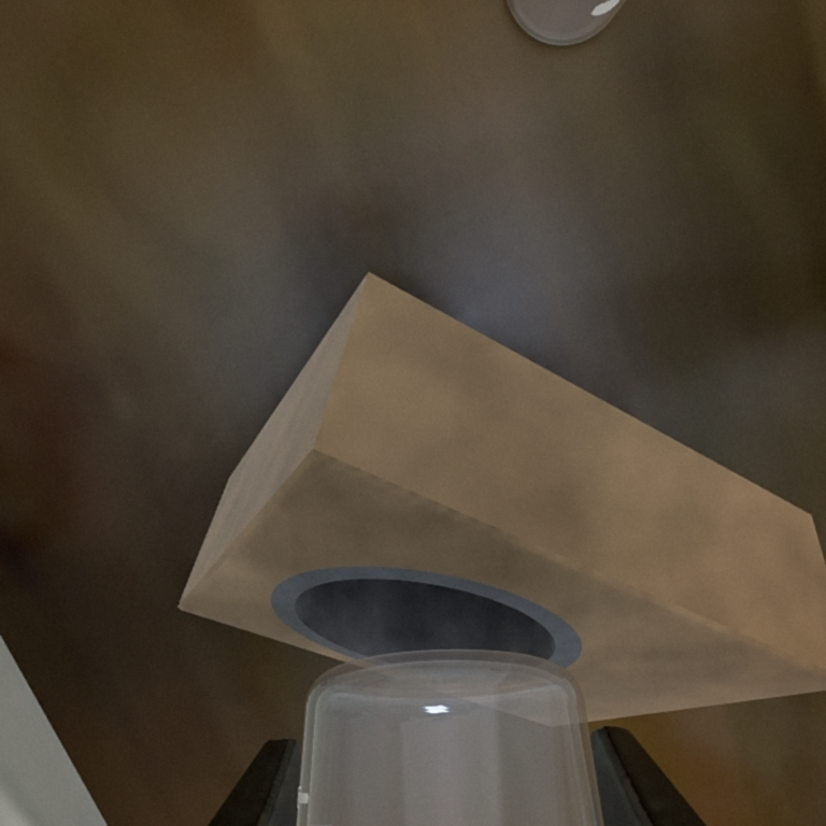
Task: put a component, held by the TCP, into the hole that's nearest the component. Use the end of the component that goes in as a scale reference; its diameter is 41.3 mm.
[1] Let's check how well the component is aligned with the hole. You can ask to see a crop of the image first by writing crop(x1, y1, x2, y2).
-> crop(260, 326, 760, 826)
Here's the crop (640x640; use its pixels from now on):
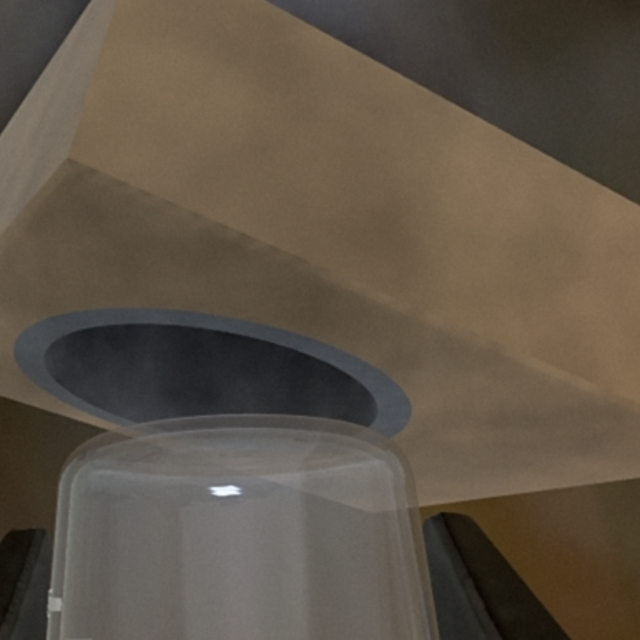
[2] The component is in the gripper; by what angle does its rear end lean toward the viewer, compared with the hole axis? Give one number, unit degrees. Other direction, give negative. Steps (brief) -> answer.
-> If it were straight, the component would be seen about 75° from end-on
It's seen about 80° from end-on
Its rear end leans 80 - 75 = 5° away from the viewer, so its leading end points toward the viewer
Answer: -5
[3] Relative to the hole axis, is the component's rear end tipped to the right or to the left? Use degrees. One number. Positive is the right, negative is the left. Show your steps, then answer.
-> Leading end at [232, 443]
10 mm back along its center line: [236, 538]
If it were straight, that would be at [221, 535]
The difference has a component of 15.3 px to the right
At about 8.87 px/mm, that's 15.3 / 8.87 = 1.7 mm
Its rear end leans asin(1.7 / 10) = 10° that way, so its leading end points to the left
Answer: +10
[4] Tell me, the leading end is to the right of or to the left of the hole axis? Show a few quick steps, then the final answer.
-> Leading end at [232, 443], hole at [206, 393]
Gap along the axis ≈ 5.7 mm
Pushed straight in, it lands at [238, 396]
Its miss has a component of 31.5 px to the right
Scale that way ≈ 7.95 px/mm
Offset = 31.5 / 7.95 = 4.0 mm
Answer: right
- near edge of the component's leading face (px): [243, 407]
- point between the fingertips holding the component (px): [237, 552]
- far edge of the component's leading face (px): [225, 469]
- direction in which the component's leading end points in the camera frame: [-0.02, -0.83, 0.55]
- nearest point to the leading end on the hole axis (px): [200, 439]
